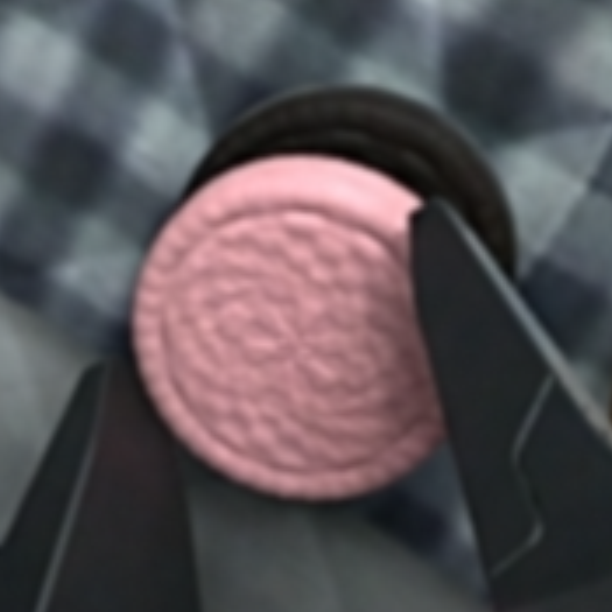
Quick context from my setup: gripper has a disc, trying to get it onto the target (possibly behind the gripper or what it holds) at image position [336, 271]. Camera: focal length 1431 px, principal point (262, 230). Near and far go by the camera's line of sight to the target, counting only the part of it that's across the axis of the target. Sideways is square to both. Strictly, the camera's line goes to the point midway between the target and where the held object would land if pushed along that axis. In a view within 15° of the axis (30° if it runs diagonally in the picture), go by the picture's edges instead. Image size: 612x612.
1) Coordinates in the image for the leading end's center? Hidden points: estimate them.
(313, 315)
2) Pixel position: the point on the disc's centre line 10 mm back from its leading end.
(294, 348)
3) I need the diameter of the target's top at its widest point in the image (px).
346 px
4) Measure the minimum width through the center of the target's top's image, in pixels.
320 px
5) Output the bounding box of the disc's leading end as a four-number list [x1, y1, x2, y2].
[154, 155, 480, 464]
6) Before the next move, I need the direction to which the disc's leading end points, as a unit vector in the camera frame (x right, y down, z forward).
[0.24, -0.32, 0.92]
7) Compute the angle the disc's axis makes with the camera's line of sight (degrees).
25.3 degrees
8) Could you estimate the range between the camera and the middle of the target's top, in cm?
16.9 cm
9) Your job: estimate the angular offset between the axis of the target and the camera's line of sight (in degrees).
19.4 degrees
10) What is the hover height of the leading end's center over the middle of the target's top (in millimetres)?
2 mm
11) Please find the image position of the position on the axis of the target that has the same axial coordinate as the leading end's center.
(334, 277)
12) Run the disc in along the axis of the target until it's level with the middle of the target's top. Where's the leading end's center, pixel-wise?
(316, 309)
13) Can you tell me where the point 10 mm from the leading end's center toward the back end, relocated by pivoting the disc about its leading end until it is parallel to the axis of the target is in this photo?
(299, 344)
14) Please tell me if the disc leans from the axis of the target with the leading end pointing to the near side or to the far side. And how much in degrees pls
near side, 3.9 degrees
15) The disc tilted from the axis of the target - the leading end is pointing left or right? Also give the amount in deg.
right, 1.4 degrees
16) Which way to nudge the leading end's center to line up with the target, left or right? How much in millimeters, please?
0 mm
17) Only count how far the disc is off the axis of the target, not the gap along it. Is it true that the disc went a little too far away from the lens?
Yes
